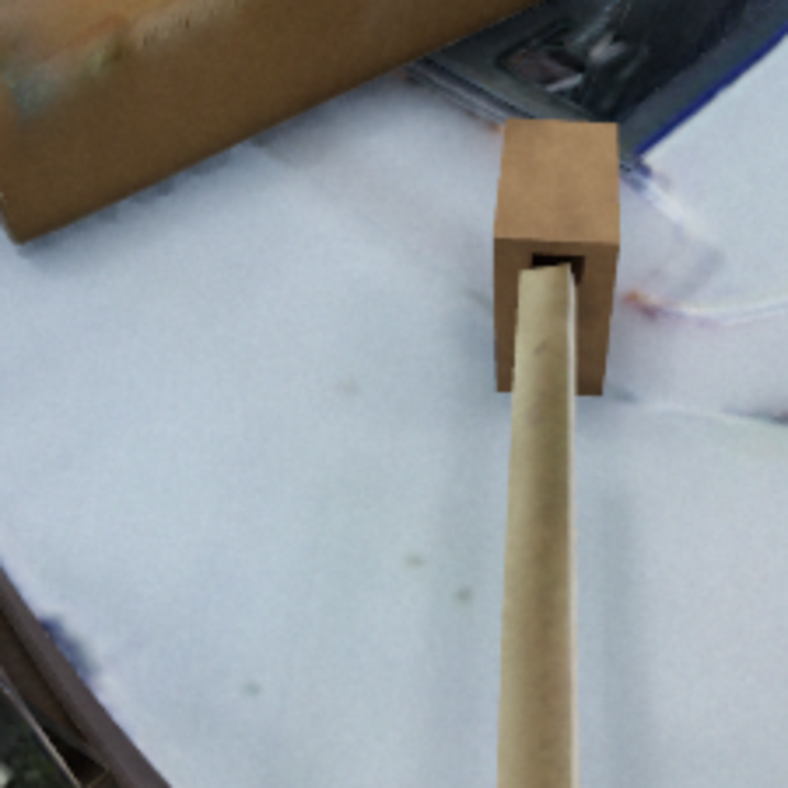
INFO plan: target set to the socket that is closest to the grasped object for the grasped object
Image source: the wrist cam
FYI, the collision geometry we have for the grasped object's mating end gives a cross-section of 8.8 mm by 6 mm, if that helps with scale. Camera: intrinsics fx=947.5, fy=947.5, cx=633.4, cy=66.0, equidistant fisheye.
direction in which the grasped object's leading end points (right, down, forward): [-0.05, -0.52, 0.85]

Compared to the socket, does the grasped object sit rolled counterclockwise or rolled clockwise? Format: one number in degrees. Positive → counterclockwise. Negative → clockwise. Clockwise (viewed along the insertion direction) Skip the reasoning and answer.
14.5

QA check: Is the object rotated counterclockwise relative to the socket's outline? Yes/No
Yes
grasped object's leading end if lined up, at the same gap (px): (555, 315)

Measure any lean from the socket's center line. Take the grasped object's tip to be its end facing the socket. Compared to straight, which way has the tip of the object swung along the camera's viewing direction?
Away from the camera

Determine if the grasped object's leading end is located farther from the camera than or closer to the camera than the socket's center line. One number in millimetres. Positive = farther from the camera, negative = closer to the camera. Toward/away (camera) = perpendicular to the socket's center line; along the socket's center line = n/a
-9.6

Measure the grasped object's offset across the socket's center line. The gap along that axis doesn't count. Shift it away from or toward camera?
Away

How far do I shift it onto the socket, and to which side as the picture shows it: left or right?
1.6 mm to the right

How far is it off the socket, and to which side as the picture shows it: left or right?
1.6 mm to the left
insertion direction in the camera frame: [-0.03, -0.57, 0.82]
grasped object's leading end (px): (548, 279)
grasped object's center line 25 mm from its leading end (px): (545, 391)
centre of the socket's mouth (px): (557, 268)
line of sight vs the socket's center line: 47.0°
